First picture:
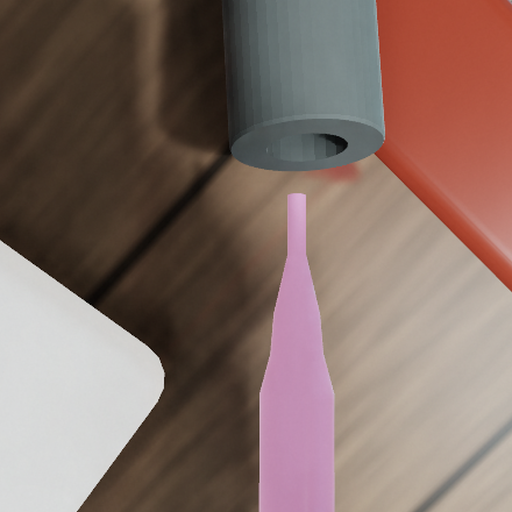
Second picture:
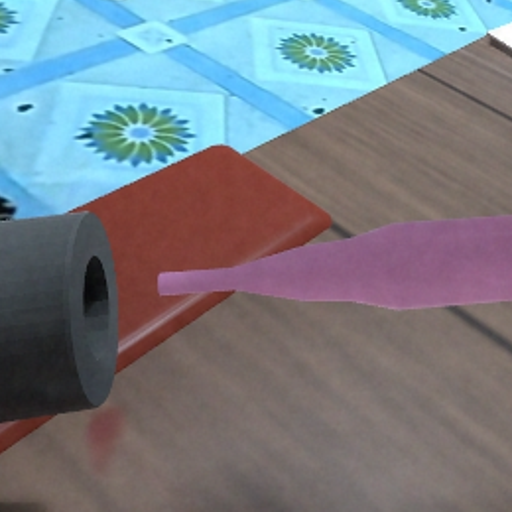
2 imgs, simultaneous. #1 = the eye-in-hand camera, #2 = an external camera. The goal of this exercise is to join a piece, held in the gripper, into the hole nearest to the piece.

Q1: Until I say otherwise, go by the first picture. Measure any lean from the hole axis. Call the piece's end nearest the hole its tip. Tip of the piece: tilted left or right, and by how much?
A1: Right by 3°
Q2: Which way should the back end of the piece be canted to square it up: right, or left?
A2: It should be canted right.
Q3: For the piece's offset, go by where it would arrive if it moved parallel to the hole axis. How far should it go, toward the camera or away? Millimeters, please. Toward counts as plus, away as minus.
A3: -4.8 mm
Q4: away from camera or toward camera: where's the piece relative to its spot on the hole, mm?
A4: toward camera, 4.8 mm
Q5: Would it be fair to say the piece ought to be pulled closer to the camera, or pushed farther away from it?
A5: pushed
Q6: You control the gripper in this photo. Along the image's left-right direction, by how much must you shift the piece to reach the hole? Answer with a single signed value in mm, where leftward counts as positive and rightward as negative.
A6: -2.0 mm
